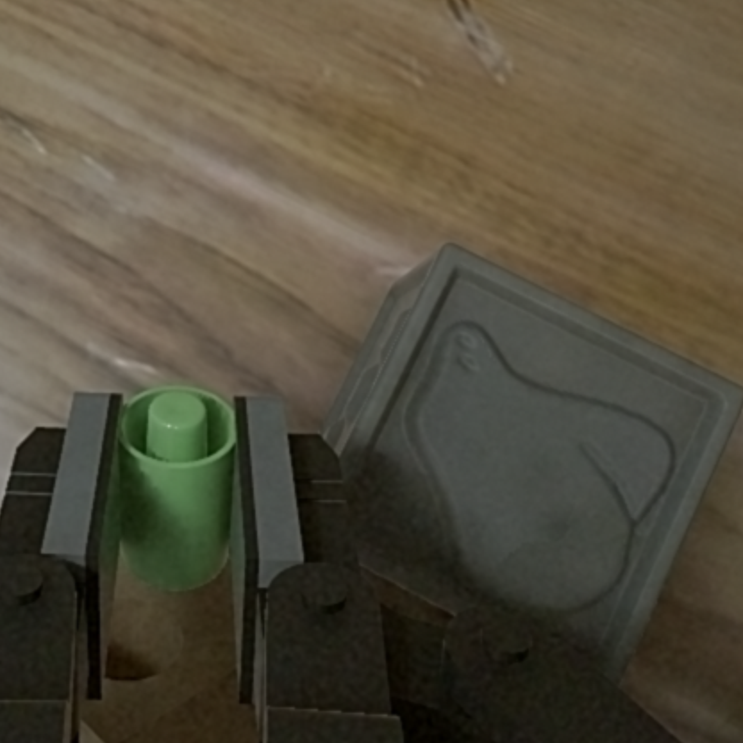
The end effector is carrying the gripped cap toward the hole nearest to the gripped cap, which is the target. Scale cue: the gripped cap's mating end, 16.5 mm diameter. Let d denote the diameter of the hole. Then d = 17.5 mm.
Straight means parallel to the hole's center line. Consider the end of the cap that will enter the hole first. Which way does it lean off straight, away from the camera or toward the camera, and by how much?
Away from the camera, 7°
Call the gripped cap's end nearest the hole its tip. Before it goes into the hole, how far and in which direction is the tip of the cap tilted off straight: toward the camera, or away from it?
7° away from the camera
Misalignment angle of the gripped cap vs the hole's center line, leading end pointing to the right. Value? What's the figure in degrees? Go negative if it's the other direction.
1
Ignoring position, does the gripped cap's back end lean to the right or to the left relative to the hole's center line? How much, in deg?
left, 1°
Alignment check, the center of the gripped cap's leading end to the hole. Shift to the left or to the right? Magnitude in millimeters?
left, 7.0 mm
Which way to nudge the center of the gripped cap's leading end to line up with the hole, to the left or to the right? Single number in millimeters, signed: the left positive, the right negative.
7.0
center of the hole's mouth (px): [125, 637]
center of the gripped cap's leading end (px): [174, 550]
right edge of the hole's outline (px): [183, 639]
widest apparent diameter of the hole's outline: 115 px
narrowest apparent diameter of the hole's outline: 82 px
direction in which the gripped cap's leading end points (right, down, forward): [0.00, 0.85, 0.53]
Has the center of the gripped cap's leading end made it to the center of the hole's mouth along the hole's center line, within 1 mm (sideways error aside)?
no
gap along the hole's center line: 16.8 mm
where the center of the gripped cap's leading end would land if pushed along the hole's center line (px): [171, 639]
